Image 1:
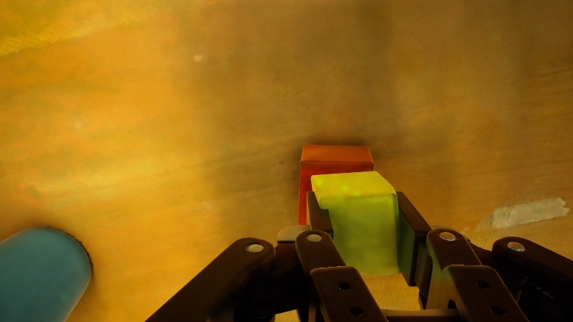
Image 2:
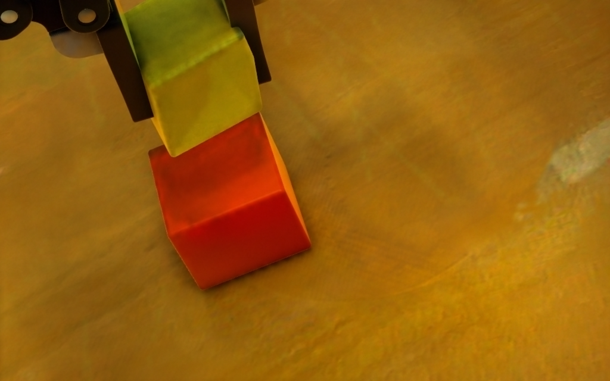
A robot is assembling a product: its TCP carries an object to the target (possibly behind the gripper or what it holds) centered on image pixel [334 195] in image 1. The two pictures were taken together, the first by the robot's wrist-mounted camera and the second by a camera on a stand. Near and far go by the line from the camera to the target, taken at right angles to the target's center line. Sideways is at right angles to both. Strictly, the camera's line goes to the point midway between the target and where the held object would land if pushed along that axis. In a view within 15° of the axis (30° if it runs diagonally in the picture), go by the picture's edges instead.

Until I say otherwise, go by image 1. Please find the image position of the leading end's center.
(347, 206)
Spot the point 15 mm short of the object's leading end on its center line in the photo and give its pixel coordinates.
(350, 221)
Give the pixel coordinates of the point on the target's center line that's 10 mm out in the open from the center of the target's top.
(335, 204)
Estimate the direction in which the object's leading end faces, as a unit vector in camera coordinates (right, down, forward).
[0.08, -0.31, 0.95]
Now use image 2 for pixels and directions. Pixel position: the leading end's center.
(198, 100)
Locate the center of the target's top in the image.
(213, 169)
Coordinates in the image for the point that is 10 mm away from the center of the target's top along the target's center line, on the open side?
(202, 147)
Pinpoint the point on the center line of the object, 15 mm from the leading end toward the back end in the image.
(181, 64)
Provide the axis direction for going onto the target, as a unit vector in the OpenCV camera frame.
[0.26, 0.61, 0.74]
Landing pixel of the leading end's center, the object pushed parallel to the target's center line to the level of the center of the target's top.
(223, 151)
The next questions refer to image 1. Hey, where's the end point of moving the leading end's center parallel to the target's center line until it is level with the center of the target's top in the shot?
(344, 186)
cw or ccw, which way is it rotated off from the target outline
ccw
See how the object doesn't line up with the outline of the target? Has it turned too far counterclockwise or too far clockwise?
counterclockwise
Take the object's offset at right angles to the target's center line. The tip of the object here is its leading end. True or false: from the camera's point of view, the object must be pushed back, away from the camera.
True
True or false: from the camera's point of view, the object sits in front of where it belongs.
True
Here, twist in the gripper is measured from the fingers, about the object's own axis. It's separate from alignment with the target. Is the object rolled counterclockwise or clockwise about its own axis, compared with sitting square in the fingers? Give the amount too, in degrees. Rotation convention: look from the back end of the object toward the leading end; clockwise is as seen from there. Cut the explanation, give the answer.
9° counterclockwise
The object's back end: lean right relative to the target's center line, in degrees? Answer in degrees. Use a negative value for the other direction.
0
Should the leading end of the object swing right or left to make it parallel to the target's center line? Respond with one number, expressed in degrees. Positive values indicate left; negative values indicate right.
0
